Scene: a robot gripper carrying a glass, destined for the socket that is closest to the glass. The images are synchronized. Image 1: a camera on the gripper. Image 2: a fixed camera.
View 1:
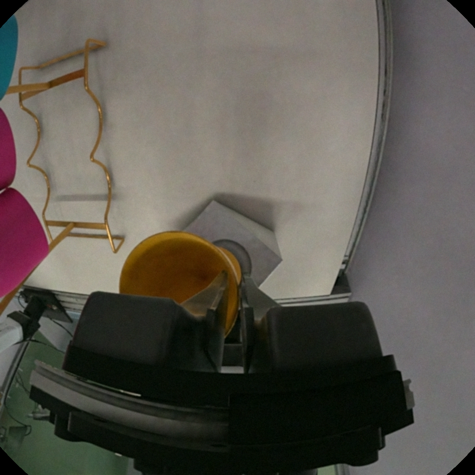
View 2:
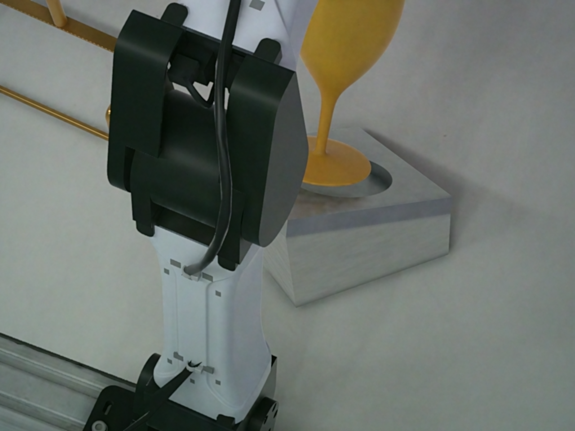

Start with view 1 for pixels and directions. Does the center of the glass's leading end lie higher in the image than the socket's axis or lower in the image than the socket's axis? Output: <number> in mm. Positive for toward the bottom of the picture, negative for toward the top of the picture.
10
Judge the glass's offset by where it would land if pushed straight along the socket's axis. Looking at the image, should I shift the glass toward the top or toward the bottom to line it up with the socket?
Shift it toward the top of the image.
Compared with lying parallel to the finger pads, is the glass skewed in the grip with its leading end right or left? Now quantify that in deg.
2 degrees right
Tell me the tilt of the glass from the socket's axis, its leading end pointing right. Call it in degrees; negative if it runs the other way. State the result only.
-4
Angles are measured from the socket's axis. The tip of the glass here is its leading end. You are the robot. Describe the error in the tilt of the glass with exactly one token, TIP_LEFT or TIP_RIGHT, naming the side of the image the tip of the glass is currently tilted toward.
TIP_LEFT
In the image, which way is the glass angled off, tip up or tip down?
Tip up
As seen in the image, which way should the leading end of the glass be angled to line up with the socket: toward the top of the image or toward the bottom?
bottom
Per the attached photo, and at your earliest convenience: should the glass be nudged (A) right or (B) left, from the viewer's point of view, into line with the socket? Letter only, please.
A
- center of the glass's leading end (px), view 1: (213, 274)
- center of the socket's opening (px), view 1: (223, 266)
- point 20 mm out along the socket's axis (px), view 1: (221, 266)
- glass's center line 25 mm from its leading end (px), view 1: (210, 275)
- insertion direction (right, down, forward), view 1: [0.11, 0.12, 0.99]
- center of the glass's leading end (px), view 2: (318, 161)
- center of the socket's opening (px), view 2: (338, 174)
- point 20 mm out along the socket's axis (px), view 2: (341, 149)
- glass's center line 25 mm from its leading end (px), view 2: (323, 130)
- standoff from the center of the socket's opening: 11 mm
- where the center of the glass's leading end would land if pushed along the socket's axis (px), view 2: (316, 175)
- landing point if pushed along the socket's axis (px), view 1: (214, 273)
